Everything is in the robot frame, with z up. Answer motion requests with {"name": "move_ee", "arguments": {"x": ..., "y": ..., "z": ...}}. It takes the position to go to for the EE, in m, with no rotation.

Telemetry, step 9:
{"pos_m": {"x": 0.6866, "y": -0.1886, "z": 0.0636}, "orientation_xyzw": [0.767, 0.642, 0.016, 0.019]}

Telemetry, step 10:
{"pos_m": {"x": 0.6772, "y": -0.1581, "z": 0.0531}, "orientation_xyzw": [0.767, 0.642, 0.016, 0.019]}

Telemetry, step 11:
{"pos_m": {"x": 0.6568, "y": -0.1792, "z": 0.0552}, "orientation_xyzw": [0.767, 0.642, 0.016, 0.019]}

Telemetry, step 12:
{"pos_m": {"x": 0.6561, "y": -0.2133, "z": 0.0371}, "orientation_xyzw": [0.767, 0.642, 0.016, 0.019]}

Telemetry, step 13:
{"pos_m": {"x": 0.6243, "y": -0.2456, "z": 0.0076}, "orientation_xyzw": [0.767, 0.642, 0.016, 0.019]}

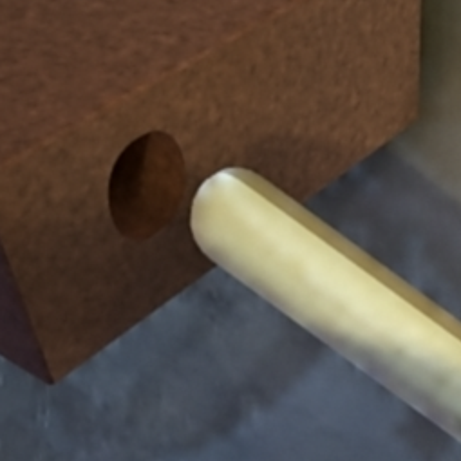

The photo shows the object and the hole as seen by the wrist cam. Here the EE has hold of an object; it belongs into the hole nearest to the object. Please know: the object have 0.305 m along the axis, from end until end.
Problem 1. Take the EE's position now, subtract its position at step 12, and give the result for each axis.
{"x": -0.0318, "y": -0.0323, "z": -0.0295}
